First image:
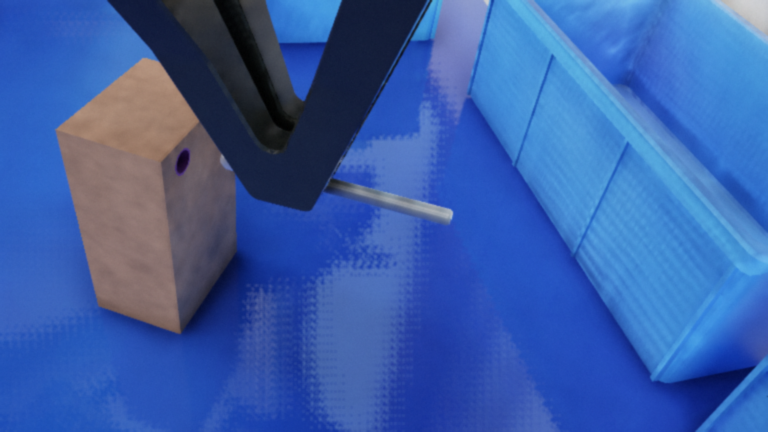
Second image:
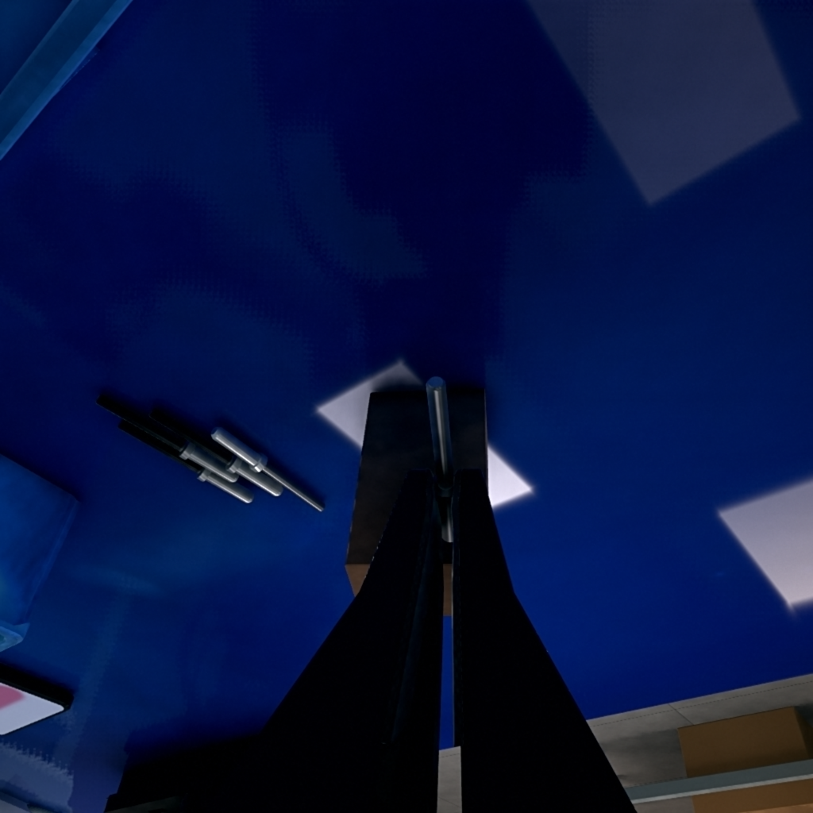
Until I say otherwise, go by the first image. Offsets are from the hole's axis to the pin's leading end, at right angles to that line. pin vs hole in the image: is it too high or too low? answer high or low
high
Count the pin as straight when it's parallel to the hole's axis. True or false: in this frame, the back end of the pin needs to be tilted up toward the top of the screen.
False
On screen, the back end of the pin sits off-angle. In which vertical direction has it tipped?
Up
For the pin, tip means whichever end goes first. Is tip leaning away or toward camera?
away
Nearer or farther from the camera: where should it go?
farther
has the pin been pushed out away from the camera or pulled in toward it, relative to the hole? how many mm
pulled in toward the camera, 3.7 mm
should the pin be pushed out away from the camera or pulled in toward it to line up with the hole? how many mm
pushed out away from the camera, 3.7 mm
